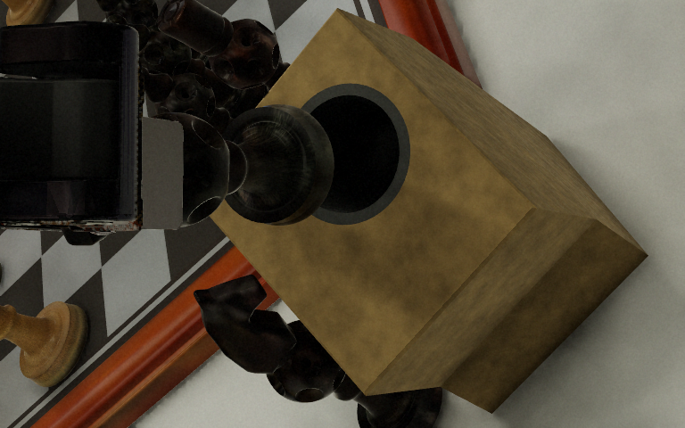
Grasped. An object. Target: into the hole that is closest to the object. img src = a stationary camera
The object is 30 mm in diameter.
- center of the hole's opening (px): (345, 154)
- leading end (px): (282, 165)
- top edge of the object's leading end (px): (291, 105)
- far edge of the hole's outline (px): (294, 144)
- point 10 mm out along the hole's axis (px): (328, 150)
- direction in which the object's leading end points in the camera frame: [0.45, -0.03, 0.89]
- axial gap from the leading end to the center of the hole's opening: 28.2 mm
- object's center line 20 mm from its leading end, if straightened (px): (240, 157)
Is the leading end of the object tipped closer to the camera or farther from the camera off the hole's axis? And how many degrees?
1° farther
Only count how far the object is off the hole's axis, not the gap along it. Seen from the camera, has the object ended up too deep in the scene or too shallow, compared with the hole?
Too deep
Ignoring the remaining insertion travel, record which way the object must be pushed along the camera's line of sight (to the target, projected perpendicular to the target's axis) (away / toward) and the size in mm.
Toward, 2.0 mm
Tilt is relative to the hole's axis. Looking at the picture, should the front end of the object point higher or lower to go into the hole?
lower
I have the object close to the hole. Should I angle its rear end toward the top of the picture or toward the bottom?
Top
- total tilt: 5°
